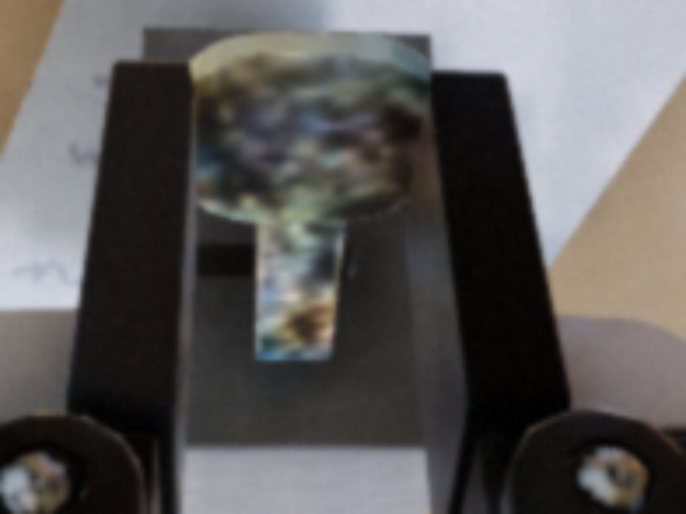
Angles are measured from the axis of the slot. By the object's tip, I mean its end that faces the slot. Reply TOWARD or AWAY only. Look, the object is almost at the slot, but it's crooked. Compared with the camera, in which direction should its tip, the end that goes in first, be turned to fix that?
AWAY
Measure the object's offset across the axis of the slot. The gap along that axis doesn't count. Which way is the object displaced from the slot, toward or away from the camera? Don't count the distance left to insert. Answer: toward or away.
toward
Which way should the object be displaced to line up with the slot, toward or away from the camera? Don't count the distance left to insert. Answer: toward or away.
away
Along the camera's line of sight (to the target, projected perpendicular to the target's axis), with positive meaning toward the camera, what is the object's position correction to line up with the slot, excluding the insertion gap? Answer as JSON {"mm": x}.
{"mm": -11}
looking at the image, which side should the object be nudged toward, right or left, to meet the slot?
left
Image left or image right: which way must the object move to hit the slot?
Image left
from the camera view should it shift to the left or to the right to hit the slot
to the left
